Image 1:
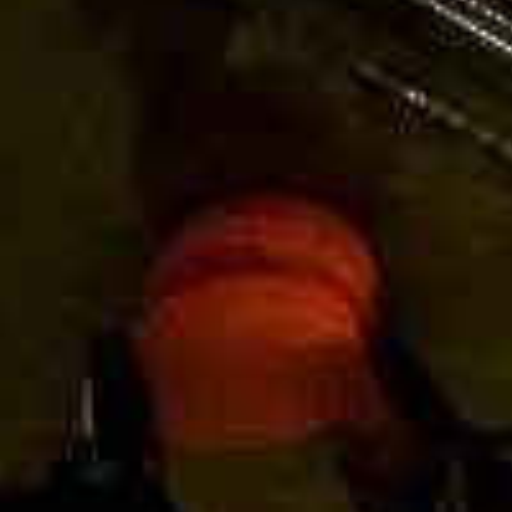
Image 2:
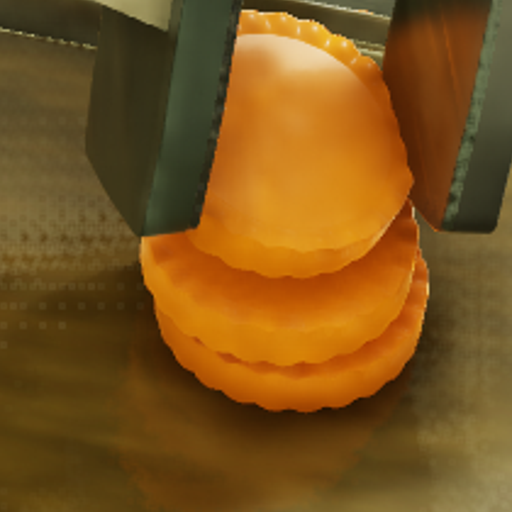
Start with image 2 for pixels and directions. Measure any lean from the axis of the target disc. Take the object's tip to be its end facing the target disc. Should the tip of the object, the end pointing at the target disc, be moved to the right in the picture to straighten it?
Yes
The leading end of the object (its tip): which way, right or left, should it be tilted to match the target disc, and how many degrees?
Right, 14°
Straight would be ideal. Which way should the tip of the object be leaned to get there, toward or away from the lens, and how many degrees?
Toward the lens, 9°
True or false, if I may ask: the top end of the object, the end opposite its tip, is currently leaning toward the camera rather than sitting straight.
True
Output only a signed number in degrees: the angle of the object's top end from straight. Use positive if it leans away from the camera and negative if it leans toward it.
-9
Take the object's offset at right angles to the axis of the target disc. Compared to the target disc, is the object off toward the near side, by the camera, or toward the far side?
Toward the far side, 3 mm.
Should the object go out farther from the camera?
No
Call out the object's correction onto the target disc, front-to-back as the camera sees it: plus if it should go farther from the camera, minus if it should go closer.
-3 mm
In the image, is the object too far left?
Yes
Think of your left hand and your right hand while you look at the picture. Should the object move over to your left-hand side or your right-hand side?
It should move over to the right-hand side.
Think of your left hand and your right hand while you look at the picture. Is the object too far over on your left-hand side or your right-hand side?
It's too far over on the left-hand side.
